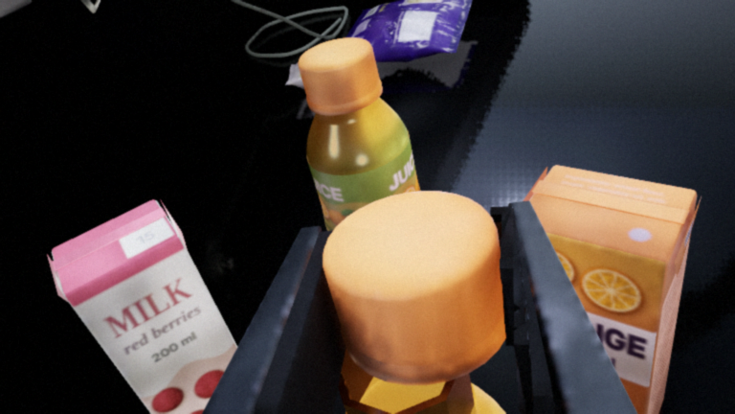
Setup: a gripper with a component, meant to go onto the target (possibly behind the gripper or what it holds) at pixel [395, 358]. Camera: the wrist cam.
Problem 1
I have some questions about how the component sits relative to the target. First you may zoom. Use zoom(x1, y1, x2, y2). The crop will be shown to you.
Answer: zoom(290, 64, 640, 414)
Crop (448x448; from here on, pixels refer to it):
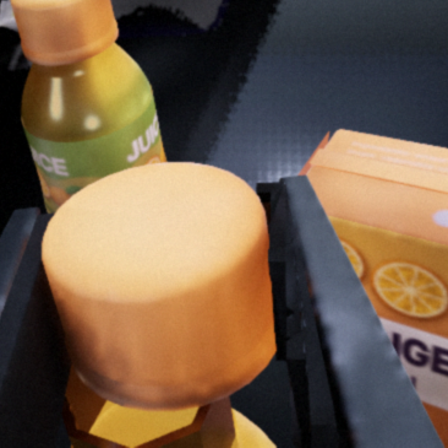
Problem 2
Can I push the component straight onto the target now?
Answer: No. Swing the component's rear end 5° to the near side, pivoting on its bottom. Shift the component 7.0 mm left and 2.6 mm to the near side. Then slide it straight on.
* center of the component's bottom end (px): [172, 325]
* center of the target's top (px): [135, 376]
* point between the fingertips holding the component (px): [165, 254]
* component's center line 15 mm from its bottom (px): [154, 243]
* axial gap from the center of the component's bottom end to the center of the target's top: 5.8 mm
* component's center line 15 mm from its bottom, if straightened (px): [156, 249]
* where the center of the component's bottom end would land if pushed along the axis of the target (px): [178, 351]
